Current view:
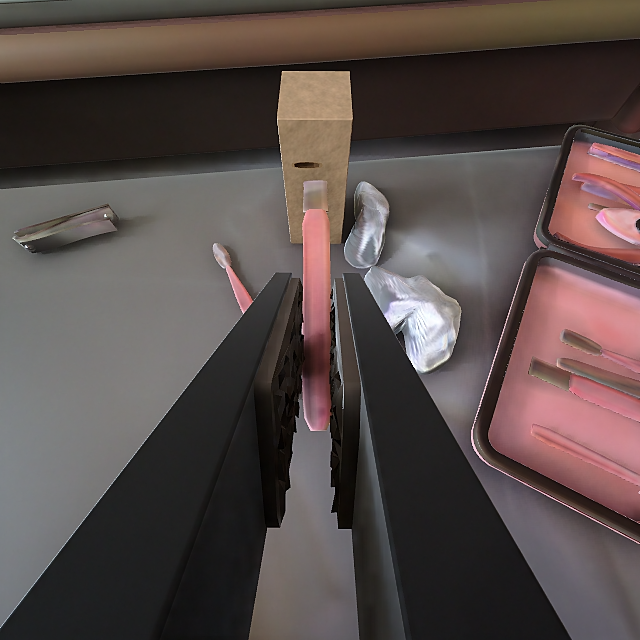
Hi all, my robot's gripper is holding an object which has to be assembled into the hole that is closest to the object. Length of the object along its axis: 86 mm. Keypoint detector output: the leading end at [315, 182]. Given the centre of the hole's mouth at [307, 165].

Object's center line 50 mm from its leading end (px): [316, 300]
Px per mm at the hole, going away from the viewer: 2.3
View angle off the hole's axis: 37 deg
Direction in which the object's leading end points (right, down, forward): [-0.02, -0.89, 0.46]
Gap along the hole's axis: 11.4 mm
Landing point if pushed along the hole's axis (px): [315, 161]
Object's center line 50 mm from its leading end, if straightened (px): [313, 300]
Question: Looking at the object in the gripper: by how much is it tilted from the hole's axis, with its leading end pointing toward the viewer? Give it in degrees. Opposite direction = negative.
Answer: 0
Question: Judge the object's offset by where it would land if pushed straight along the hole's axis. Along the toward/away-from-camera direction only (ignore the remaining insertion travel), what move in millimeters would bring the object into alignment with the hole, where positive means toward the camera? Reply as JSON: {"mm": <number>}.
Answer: {"mm": -1.9}
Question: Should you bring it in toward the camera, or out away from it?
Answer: Out away from it
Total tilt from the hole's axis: 1 deg
